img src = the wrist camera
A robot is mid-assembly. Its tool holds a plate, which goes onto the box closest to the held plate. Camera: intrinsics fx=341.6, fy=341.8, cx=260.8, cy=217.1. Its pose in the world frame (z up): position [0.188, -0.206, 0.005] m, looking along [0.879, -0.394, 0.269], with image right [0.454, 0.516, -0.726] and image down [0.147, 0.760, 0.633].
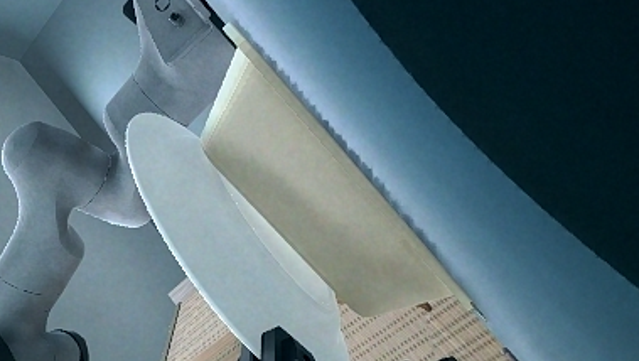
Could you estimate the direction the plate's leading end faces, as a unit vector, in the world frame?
[0.08, 0.04, -1.00]
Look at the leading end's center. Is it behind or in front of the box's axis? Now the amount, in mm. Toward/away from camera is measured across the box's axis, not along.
Can't tell exactly from this view: probably between 10 mm in front and 10 mm behind. A closer look or another angle would help.
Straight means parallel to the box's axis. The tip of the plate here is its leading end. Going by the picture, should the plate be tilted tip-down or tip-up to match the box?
tip-up
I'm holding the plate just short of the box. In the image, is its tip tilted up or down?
Down
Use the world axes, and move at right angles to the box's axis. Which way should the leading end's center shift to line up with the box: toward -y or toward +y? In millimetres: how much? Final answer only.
1 mm +y
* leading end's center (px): (277, 224)
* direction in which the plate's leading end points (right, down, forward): [0.78, -0.59, -0.21]
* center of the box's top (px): (285, 219)
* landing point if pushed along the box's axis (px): (284, 218)
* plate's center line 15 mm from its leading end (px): (259, 237)
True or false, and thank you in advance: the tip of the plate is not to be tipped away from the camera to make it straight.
True
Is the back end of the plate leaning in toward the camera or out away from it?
toward
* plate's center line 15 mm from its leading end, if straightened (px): (261, 238)
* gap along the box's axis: 6 mm
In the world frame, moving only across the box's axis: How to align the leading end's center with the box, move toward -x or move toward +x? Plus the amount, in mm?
Unclear from this view: probably between 5 mm -x and 6 mm +x. A closer look or another angle would help.
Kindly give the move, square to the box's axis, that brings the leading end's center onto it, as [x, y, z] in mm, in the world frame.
[-0.5, 1.2, 0.0]
